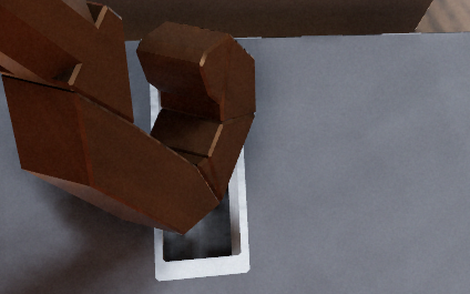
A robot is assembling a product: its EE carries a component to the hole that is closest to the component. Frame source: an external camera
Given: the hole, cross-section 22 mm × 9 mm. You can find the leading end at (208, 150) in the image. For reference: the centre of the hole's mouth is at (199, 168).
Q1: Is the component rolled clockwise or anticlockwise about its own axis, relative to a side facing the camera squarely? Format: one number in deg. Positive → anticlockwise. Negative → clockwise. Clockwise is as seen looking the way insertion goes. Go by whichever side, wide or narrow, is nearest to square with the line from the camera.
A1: 19

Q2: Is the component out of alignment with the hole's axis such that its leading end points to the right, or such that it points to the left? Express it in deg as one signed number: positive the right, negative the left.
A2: 26

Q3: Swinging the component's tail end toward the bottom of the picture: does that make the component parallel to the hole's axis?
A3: Yes

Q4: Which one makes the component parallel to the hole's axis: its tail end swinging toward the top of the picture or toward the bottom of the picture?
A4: Down

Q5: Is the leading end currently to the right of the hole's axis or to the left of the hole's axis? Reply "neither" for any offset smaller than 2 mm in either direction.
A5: neither

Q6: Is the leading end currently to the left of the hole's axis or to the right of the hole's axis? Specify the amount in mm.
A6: Right, 1 mm

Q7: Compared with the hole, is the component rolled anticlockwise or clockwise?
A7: Clockwise
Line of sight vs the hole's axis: 12°
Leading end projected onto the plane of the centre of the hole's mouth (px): (206, 169)
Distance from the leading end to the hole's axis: 1 mm
